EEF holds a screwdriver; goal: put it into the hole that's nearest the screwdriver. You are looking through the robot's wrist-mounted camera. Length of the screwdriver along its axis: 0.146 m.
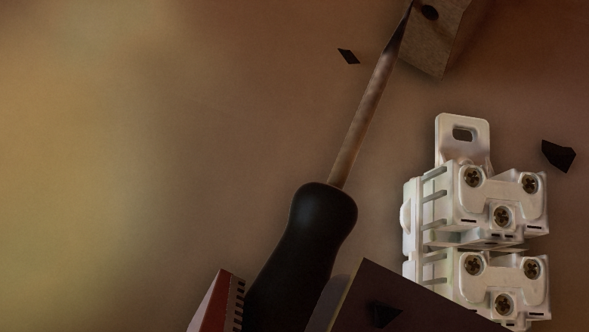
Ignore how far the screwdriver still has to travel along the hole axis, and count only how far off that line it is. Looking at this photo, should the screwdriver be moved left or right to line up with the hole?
It should be moved right.

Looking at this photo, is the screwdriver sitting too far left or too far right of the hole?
It's sitting too far left.

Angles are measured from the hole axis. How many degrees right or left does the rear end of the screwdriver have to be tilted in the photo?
11.3° left.

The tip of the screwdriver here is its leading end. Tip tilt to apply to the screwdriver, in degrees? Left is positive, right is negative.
-11.3°

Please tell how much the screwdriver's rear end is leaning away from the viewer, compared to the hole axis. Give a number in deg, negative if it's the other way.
2.5

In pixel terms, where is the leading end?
x=412, y=1

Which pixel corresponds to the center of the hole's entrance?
x=429, y=12

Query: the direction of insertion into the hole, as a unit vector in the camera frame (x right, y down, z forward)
[0.52, -0.78, 0.34]

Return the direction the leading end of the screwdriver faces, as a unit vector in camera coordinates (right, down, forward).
[0.37, -0.89, 0.27]

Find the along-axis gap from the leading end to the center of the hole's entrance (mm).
0.7 mm

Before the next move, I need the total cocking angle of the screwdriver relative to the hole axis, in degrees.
11.6 degrees
